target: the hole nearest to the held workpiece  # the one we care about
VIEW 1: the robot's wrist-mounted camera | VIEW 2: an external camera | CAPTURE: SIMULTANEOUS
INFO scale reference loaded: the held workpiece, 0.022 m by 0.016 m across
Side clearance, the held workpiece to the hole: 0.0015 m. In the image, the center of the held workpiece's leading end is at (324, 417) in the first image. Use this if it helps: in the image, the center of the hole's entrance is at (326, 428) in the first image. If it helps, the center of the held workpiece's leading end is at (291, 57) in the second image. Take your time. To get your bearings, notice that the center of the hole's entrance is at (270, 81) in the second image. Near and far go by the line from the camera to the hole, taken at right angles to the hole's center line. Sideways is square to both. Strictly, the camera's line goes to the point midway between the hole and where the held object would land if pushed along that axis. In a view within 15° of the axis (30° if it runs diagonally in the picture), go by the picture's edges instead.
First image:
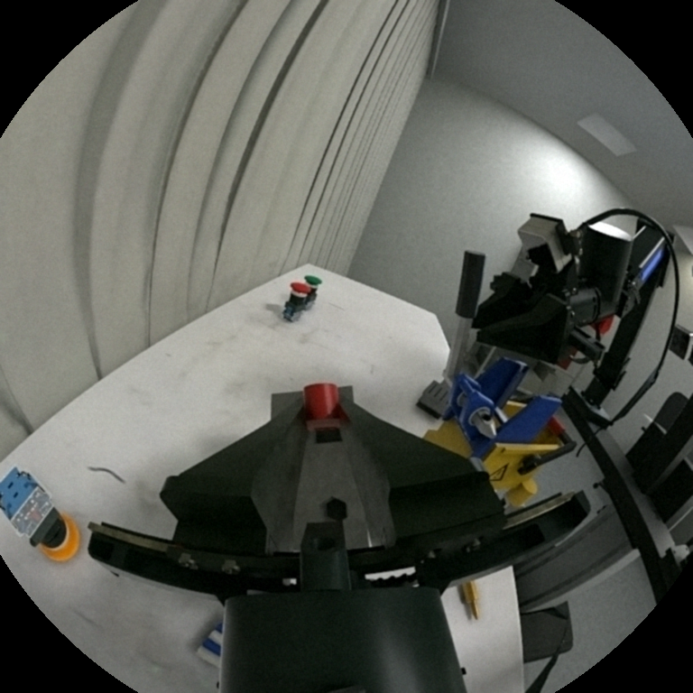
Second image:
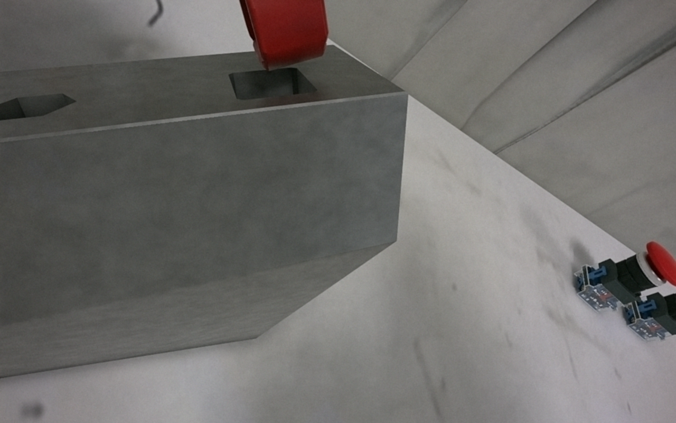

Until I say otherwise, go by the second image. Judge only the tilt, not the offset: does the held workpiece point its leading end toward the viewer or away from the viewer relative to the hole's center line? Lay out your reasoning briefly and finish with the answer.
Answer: If it were straight, the held workpiece would be seen about 78° from end-on
It's seen about 69° from end-on
Its back end leans 78 - 69 = 9° toward the viewer, so its leading end points away from the viewer
So: away
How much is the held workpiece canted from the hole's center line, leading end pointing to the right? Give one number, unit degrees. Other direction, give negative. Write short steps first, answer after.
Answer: Leading end at (291, 57)
10 mm back along its center line: (281, 15)
If it were straight, that would be at (288, 12)
The difference has a component of 6.4 px to the left
At about 4.28 px/mm, that's 6.4 / 4.28 = 1.5 mm
Its back end leans asin(1.5 / 10) = 9° that way, so its leading end points to the right
So: 9
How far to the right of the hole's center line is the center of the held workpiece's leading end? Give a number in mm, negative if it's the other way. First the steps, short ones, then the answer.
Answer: Leading end at (291, 57), hole at (270, 81)
Gap along the axis ≈ 5.4 mm
Pushed straight in, it lands at (293, 79)
Its miss has a component of 23.1 px to the right
Scale that way ≈ 3.94 px/mm
Offset = 23.1 / 3.94 = 5.9 mm
So: 5.9
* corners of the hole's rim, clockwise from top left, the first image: (307, 416), (344, 413), (347, 440), (308, 444)
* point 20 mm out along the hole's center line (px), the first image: (321, 420)
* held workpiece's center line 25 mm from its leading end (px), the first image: (323, 412)
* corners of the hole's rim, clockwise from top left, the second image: (227, 73), (295, 66), (319, 91), (237, 100)
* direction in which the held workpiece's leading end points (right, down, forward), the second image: [0.14, 0.72, 0.67]
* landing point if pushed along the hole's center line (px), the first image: (326, 420)
